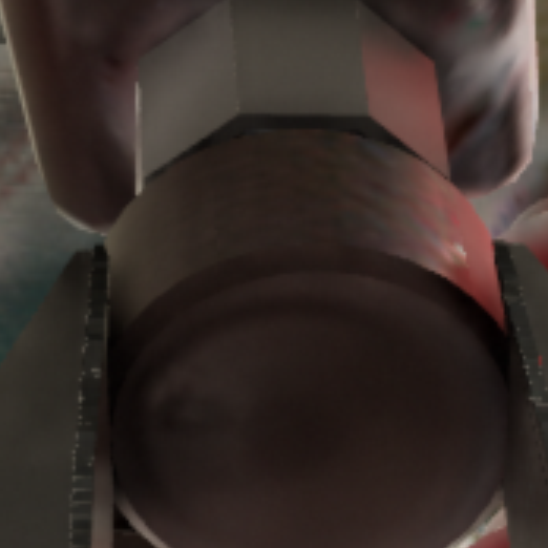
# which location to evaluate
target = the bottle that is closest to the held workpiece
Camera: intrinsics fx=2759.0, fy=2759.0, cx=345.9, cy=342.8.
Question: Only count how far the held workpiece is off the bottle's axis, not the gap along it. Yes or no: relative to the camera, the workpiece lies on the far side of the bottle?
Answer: No
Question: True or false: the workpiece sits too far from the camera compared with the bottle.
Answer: False
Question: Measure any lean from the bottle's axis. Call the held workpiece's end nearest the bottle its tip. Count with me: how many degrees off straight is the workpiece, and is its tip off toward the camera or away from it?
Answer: 14 degrees, away from the camera.
